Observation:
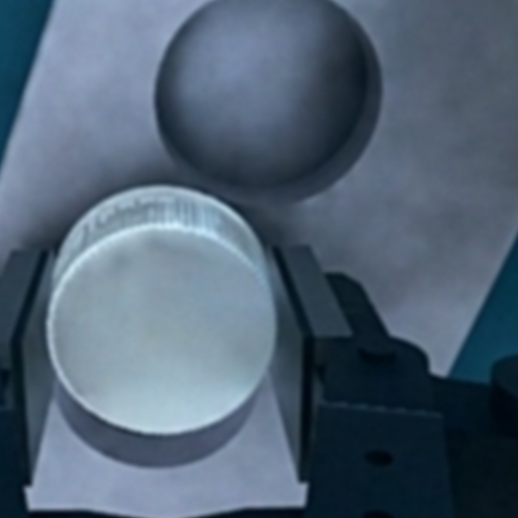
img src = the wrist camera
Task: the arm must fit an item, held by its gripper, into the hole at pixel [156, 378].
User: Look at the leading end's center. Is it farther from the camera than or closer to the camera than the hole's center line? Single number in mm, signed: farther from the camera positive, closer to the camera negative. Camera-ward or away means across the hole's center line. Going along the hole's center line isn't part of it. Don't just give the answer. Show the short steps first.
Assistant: Leading end at (161, 289), hole at (156, 378)
Gap along the axis ≈ 4.9 mm
Pushed straight in, it lands at (160, 278)
Its miss has a component of 99.8 px closer to the camera
Scale that way ≈ 5.13 px/mm
Offset = 99.8 / 5.13 = 19.5 mm
So: -19.5
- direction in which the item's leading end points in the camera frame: [0.02, -0.28, 0.96]
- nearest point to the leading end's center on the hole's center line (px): (156, 391)
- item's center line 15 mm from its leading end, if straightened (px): (162, 328)
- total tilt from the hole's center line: 1 degree
